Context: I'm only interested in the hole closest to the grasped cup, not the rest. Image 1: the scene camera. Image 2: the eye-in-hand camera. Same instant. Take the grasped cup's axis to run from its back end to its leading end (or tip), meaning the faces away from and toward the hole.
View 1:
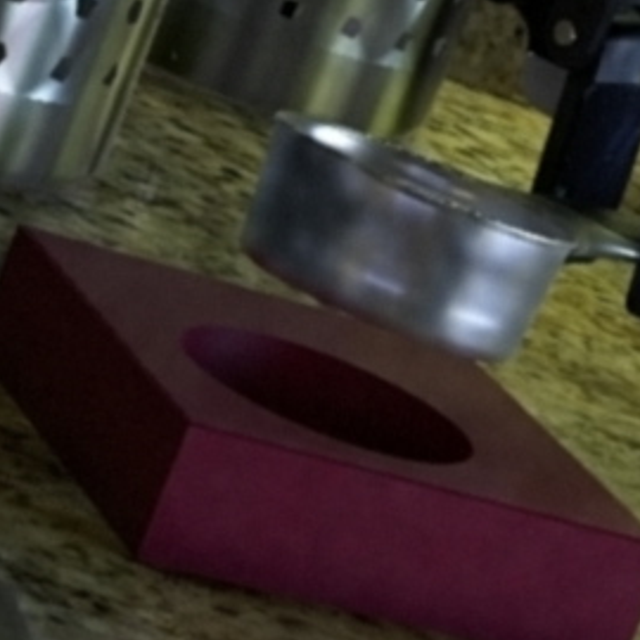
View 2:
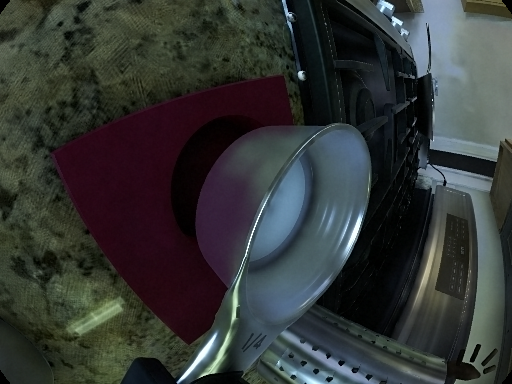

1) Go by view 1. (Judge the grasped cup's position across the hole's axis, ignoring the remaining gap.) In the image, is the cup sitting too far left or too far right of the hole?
Right
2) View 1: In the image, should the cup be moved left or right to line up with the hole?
Left
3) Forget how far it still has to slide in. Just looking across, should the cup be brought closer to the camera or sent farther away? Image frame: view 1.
closer
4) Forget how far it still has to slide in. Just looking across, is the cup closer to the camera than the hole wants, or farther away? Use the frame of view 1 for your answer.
farther away
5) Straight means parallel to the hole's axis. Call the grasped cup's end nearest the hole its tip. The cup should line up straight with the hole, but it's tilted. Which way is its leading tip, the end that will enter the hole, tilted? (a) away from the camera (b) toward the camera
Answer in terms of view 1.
b
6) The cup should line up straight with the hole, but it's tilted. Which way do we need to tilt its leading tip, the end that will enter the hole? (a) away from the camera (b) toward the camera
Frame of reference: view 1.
a
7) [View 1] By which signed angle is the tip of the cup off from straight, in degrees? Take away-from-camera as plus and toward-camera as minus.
-5°
